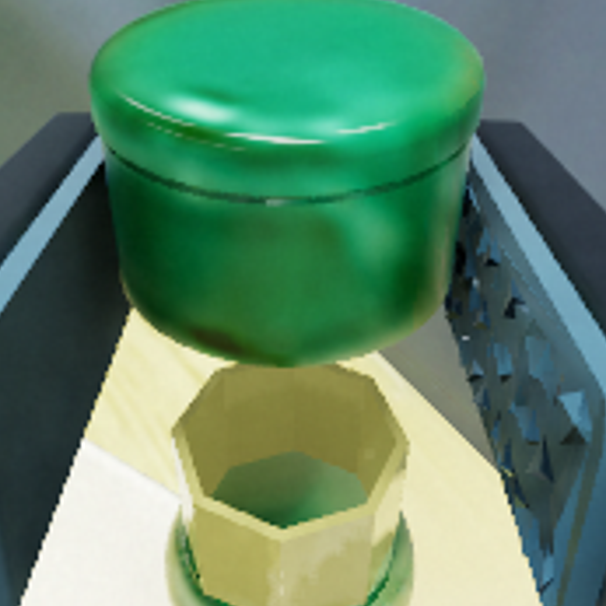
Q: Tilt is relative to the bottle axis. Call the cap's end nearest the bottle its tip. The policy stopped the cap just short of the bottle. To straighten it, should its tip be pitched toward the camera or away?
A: Its tip should be pitched away from the camera.

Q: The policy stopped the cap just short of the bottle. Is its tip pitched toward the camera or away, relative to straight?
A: Its tip is pitched toward the camera.

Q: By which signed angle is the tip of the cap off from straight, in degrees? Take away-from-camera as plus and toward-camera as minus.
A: -4°

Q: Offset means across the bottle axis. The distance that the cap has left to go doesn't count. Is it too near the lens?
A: No

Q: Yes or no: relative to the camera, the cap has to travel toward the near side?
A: Yes

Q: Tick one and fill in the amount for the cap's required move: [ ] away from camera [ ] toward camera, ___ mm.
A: Toward camera, 3.8 mm
